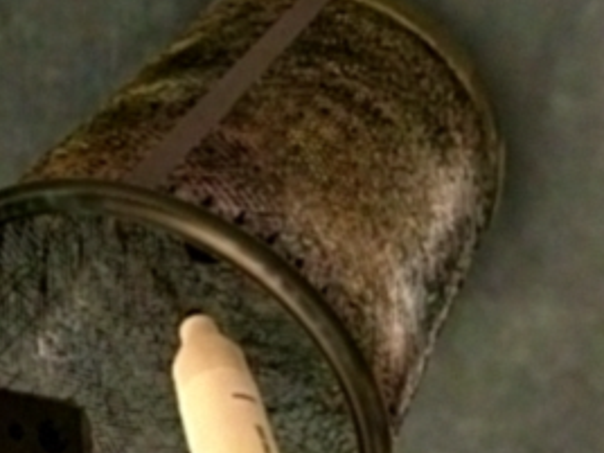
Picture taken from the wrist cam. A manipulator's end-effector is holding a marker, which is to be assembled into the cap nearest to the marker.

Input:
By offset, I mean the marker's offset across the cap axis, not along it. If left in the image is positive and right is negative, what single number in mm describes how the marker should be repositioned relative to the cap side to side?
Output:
-8.2 mm
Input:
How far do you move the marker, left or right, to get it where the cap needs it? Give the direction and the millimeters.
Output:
8.2 mm right
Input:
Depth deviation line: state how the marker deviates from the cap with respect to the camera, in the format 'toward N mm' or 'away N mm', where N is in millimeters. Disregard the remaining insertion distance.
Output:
toward 9.6 mm
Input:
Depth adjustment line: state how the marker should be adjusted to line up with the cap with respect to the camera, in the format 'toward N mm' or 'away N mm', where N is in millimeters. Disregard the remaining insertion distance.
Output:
away 9.6 mm
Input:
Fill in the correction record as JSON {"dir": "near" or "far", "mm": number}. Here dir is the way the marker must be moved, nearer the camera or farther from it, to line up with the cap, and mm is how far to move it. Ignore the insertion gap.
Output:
{"dir": "far", "mm": 9.6}
